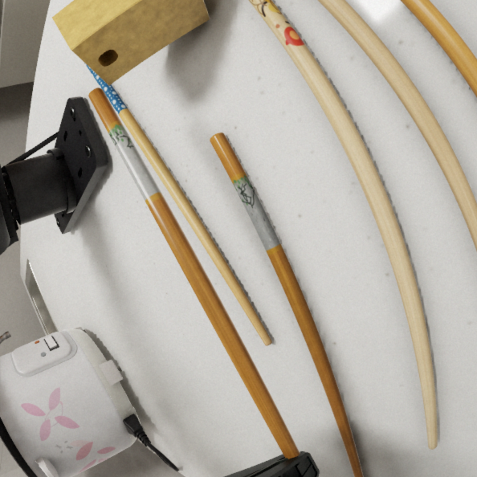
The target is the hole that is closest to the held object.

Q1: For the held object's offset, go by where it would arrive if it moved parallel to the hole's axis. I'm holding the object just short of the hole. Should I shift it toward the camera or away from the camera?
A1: I should shift it toward the camera.
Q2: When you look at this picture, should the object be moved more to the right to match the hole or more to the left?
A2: right
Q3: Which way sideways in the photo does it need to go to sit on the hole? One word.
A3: right
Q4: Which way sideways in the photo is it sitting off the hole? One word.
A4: left
